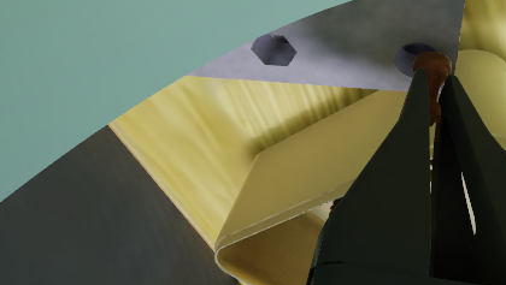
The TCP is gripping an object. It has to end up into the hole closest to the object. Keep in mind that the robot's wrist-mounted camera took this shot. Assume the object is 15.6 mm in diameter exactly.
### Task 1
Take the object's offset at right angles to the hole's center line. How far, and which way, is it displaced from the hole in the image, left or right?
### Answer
6.1 mm right

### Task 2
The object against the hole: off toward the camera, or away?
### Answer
toward the camera

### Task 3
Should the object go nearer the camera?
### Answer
No

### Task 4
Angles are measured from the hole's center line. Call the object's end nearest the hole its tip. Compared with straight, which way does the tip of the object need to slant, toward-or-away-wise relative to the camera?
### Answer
Away from the camera

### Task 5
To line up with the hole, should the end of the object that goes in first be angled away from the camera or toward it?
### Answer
away
